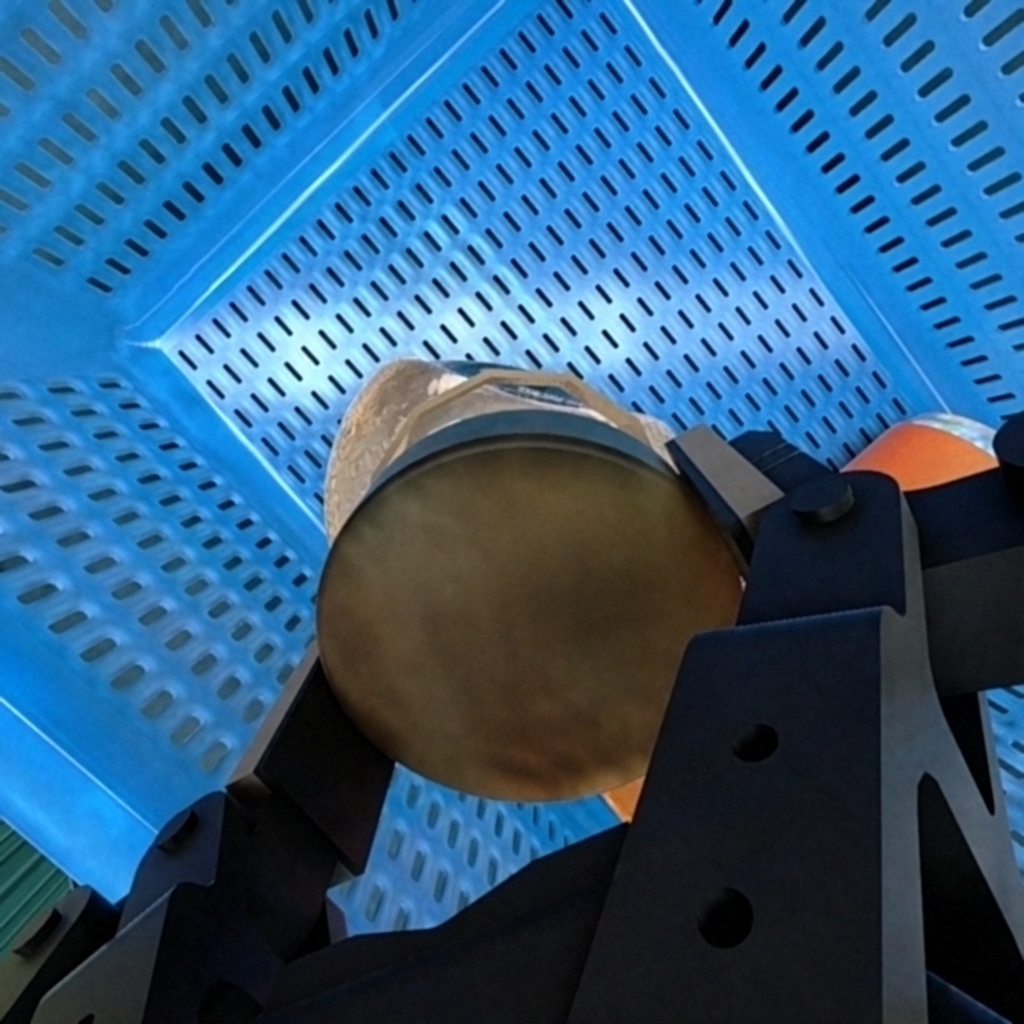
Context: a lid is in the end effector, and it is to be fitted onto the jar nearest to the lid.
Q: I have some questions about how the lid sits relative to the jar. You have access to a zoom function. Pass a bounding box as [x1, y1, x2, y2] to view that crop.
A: [190, 330, 790, 930]
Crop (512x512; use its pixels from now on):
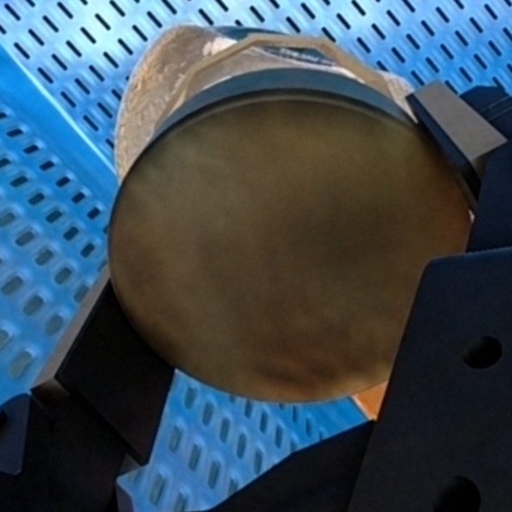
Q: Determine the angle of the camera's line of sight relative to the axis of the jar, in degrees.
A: 10
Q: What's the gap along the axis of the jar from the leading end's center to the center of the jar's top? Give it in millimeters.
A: Can't tell exactly when looking along the axis: roughly 1 to 14 mm. A look from the side would settle it.
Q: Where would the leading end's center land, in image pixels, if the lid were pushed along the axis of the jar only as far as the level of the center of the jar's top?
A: (285, 211)
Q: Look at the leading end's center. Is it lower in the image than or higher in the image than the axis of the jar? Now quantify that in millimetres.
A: 10.3 mm lower
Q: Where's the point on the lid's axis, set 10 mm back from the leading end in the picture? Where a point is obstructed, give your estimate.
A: (288, 247)
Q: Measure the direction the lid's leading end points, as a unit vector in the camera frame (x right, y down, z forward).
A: [0.03, -0.38, 0.93]
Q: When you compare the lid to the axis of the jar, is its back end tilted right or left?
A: left
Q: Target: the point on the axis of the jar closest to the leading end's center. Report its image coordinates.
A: (286, 172)
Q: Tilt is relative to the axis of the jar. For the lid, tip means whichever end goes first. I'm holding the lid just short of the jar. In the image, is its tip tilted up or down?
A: Up
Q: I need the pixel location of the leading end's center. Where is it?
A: (288, 221)
